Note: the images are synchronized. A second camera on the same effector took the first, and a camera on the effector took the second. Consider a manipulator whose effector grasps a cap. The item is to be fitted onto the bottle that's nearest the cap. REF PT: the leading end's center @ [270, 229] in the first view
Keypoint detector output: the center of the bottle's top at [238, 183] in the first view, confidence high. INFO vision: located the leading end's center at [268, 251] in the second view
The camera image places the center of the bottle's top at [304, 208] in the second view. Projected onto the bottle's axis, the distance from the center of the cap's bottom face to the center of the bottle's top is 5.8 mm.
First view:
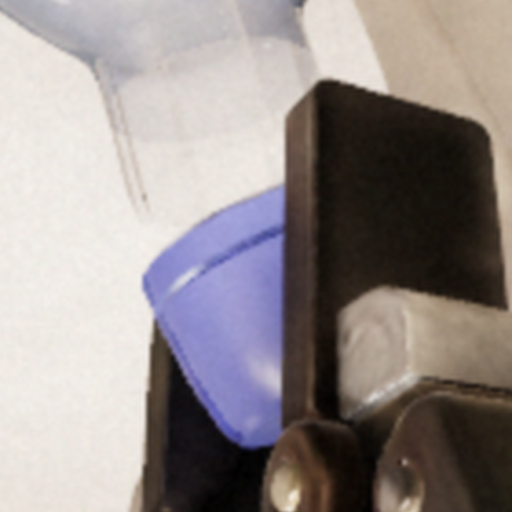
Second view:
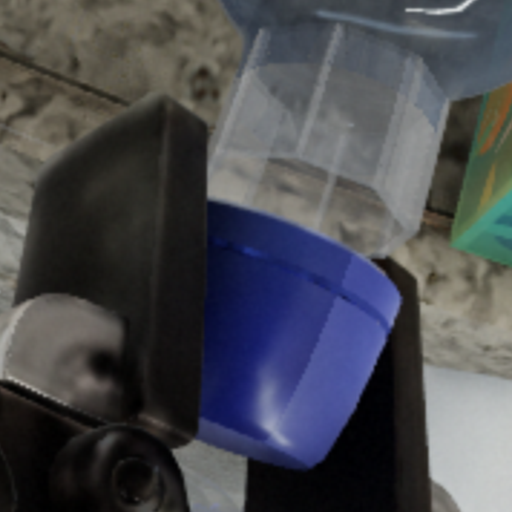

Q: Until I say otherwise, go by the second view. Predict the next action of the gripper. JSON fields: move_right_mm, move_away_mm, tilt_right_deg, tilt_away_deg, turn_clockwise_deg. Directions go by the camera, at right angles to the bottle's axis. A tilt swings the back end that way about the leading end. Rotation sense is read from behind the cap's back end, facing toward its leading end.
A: {"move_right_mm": 2.3, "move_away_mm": -1.5, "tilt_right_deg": 2, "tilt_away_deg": -6, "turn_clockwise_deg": 0}
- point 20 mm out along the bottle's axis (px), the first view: [289, 347]
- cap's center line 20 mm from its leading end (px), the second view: [202, 416]
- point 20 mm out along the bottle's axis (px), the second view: [249, 369]
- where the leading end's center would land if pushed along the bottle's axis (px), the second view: [283, 207]
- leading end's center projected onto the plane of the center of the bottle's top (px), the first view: [256, 184]

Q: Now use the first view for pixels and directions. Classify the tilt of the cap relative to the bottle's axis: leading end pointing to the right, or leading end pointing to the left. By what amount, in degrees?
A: left, 7 degrees

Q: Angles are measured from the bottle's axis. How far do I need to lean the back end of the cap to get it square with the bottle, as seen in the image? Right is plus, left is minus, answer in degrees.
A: -7°

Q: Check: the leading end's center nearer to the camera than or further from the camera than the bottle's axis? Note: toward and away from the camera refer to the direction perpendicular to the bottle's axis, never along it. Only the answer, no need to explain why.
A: further

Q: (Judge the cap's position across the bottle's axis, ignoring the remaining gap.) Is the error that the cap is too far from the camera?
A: Yes
